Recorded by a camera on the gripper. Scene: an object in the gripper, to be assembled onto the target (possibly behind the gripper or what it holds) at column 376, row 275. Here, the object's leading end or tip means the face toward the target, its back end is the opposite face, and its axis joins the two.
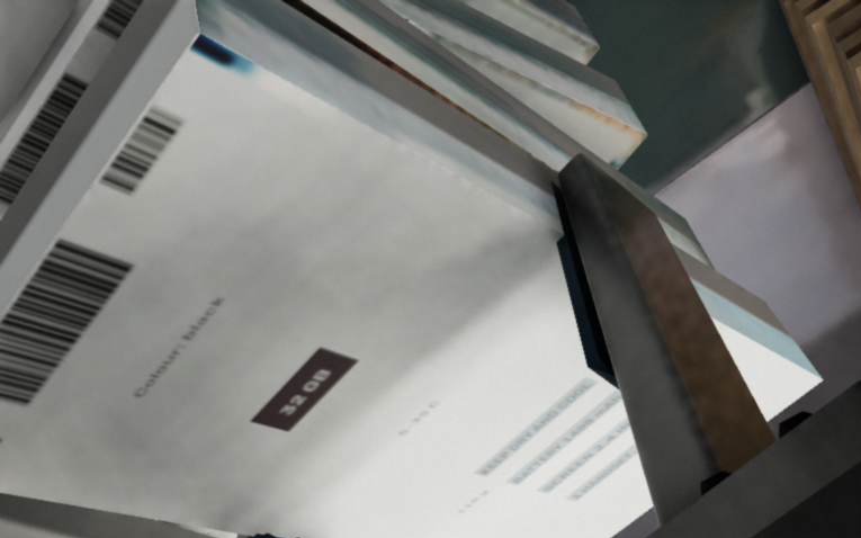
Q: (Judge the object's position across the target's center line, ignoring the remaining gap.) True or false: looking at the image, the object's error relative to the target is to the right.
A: True
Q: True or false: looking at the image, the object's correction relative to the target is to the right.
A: False
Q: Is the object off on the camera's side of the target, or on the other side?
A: the camera's side
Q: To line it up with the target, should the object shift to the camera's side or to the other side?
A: the other side
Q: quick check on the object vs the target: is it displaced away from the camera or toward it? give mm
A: toward the camera, 5 mm
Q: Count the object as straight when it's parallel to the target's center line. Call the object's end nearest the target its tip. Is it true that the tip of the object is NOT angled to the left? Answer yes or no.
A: no
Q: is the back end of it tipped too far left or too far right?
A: right
